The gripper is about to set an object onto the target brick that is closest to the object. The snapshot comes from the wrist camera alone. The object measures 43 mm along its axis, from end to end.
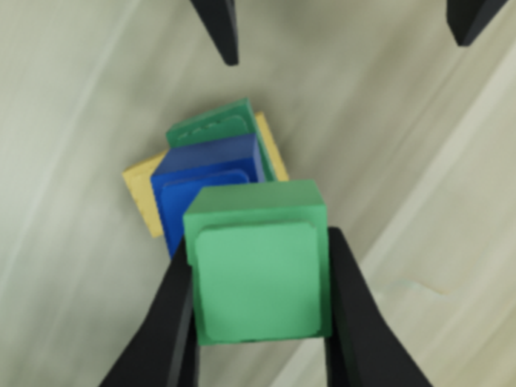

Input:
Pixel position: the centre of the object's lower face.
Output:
(261, 236)
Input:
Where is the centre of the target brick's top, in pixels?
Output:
(210, 222)
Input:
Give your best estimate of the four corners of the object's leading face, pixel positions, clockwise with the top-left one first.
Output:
(201, 186), (313, 178), (319, 284), (212, 292)
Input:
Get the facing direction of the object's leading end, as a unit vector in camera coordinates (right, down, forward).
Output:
[-0.05, -0.29, 0.95]
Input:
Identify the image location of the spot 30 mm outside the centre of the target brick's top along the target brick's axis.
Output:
(199, 263)
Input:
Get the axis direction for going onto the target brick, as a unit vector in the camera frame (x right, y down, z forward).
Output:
[-0.06, -0.41, 0.91]
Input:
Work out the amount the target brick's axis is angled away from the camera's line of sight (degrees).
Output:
21 degrees
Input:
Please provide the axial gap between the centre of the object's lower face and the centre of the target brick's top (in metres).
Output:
0.0046 m
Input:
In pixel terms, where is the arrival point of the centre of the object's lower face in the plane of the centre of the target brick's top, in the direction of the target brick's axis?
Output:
(261, 230)
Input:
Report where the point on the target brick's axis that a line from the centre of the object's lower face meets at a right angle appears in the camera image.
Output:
(208, 227)
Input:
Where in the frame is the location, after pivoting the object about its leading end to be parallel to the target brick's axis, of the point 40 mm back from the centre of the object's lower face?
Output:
(260, 301)
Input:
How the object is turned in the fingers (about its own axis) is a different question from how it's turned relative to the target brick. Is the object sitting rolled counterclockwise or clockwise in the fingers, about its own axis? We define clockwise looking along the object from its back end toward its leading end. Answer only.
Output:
Counterclockwise
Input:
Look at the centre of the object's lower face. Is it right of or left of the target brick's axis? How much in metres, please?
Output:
Right, 0.0155 m
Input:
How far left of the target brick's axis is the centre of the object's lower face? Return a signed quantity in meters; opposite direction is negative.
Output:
-0.0155
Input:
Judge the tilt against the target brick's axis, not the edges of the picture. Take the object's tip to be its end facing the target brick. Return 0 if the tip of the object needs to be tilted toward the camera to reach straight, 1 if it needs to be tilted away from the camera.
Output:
0
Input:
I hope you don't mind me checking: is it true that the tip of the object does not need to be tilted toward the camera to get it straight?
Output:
No
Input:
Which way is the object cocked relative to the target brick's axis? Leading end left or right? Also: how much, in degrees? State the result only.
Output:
Right, 1 degree
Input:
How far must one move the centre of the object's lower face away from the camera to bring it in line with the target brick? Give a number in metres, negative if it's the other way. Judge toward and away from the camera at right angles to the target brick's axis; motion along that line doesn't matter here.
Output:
-0.0006
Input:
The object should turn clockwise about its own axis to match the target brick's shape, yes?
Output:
No
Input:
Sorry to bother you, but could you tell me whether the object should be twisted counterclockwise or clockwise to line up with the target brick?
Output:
Counterclockwise
